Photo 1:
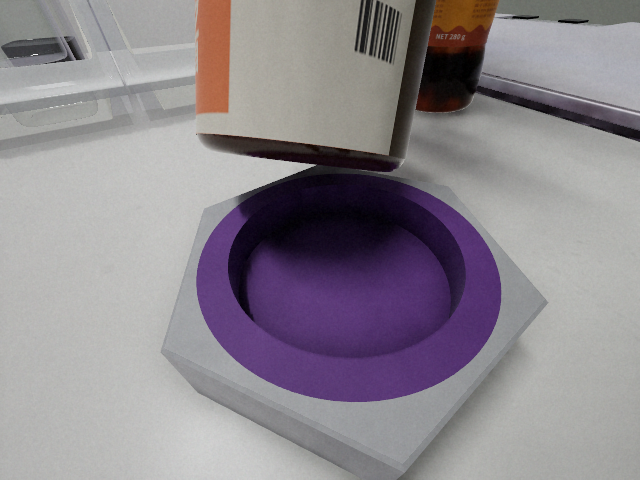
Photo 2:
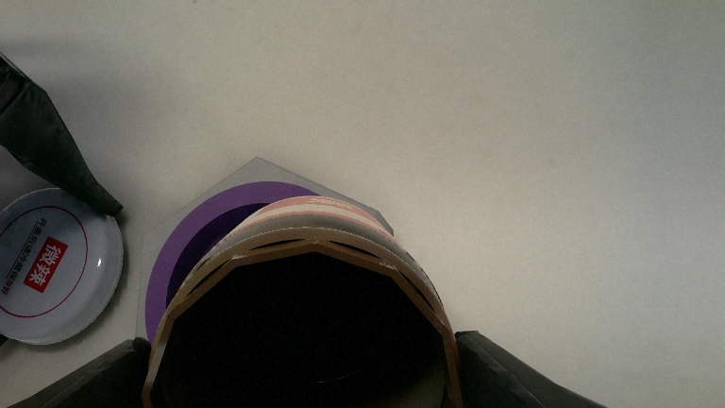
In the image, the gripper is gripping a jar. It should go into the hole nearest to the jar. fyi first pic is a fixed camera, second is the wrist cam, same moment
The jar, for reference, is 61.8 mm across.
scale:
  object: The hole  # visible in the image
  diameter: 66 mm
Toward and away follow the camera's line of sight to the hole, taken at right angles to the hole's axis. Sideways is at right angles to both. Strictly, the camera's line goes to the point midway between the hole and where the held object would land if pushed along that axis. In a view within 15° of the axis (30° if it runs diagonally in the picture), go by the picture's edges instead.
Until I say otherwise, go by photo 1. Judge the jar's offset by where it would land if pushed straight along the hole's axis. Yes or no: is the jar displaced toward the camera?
No

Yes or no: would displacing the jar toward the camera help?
Yes

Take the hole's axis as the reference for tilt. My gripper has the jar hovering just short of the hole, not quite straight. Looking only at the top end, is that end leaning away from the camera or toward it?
Away from the camera.

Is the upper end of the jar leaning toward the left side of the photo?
No

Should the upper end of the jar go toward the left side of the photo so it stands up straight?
Yes

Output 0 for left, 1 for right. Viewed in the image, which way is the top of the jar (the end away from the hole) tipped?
1

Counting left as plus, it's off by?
11.9 mm
